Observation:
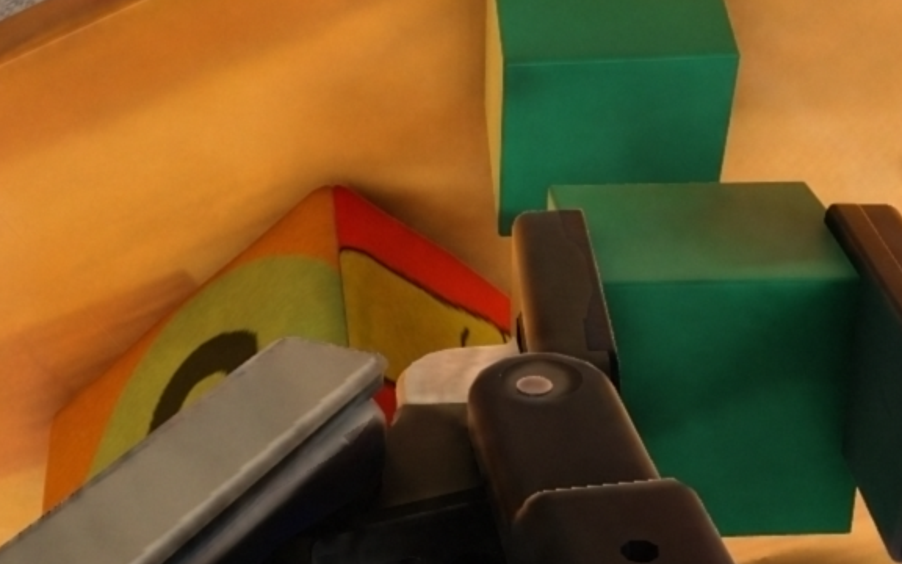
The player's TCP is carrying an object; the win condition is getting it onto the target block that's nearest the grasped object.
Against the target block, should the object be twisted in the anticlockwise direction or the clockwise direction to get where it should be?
anticlockwise
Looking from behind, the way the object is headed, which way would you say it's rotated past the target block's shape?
Clockwise.
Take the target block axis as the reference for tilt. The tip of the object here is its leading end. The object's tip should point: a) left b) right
b
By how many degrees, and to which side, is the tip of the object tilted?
5° to the left
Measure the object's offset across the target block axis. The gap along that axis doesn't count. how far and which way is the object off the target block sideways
3.1 mm right
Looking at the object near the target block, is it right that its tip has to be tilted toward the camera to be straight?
Yes
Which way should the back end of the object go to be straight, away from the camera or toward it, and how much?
Away from the camera, 21 degrees.
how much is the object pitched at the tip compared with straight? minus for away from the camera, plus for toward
-21°
